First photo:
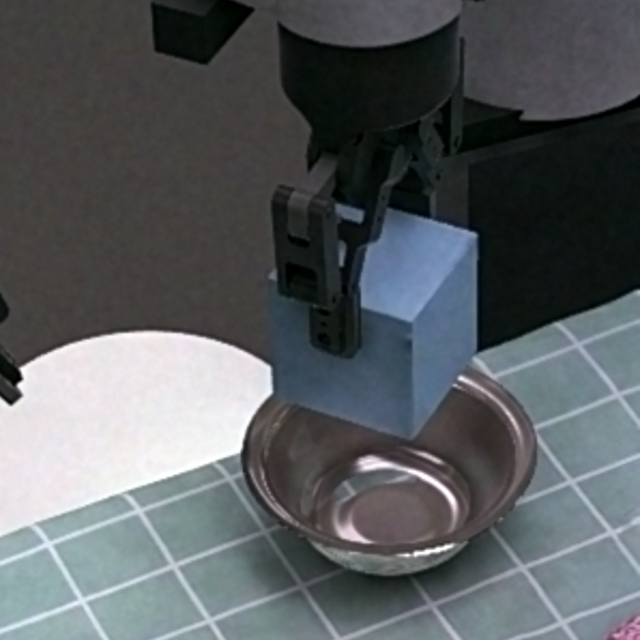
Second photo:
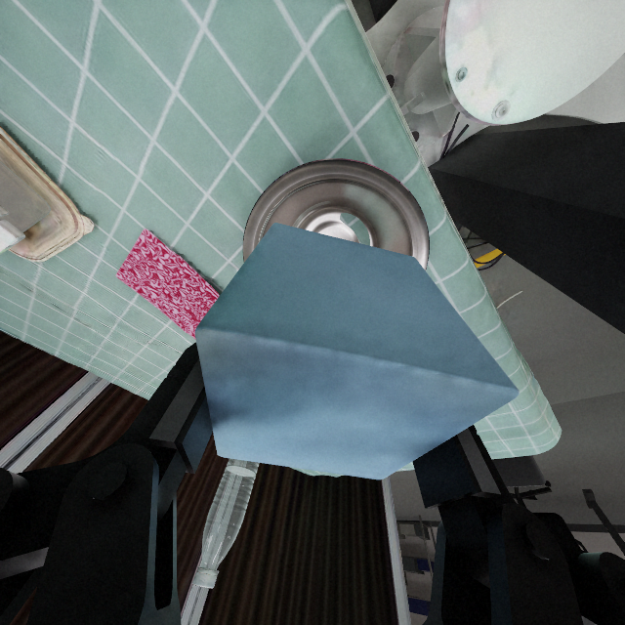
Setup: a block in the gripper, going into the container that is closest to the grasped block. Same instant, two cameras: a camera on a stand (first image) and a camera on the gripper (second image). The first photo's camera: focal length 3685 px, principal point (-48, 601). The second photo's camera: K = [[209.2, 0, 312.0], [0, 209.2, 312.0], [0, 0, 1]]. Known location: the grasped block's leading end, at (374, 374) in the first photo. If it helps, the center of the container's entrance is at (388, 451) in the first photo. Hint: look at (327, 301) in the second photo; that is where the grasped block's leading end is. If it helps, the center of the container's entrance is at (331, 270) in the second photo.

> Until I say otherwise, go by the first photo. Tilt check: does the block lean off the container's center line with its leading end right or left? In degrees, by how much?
1 degree left
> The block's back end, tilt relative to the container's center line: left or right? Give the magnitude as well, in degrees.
1 degree right
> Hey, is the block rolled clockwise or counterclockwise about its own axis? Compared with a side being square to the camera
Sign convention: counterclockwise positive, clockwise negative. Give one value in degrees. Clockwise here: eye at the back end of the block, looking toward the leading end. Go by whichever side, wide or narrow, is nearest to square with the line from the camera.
-27
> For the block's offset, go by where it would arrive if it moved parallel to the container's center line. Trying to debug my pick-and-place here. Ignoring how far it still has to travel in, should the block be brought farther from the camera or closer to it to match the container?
Closer
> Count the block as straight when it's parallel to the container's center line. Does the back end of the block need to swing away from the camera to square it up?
No
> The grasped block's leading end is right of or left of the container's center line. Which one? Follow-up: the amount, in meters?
0.005 m left
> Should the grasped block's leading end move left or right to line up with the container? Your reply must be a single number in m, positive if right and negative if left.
+0.005
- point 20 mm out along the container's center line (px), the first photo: (387, 419)
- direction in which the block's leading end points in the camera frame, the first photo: [0.08, 0.72, 0.69]
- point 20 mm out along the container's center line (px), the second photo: (329, 284)
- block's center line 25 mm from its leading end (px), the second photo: (326, 332)
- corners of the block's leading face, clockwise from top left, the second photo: (272, 220), (418, 257), (362, 353), (261, 333)
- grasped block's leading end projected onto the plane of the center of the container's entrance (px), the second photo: (331, 263)
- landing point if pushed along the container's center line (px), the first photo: (376, 449)
